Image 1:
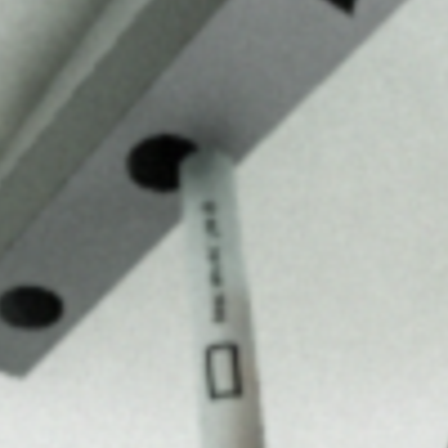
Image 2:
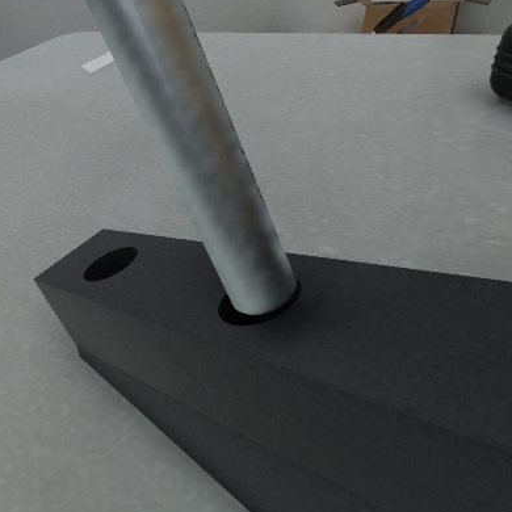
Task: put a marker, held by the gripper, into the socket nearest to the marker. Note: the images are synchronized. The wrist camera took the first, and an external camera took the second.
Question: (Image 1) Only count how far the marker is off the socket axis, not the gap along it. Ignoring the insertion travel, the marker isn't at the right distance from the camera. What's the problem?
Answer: It's too close to the camera.
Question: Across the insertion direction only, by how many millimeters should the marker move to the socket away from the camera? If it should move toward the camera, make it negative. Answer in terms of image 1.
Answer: +2.9 mm
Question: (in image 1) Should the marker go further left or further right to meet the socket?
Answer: left
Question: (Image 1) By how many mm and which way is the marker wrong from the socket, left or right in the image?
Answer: 8.1 mm right
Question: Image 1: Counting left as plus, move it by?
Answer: 8.1 mm
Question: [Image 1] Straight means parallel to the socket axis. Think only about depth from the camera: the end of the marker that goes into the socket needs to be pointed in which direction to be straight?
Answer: Away from the camera
